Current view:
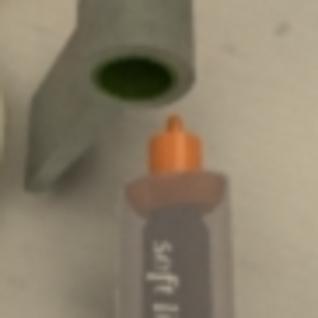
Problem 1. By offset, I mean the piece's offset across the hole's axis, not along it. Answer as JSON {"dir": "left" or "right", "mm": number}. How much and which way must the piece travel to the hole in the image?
{"dir": "left", "mm": 8.7}
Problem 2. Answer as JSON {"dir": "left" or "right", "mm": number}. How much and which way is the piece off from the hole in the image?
{"dir": "right", "mm": 8.7}
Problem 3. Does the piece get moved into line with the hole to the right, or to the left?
left
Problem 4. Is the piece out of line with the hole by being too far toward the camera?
No
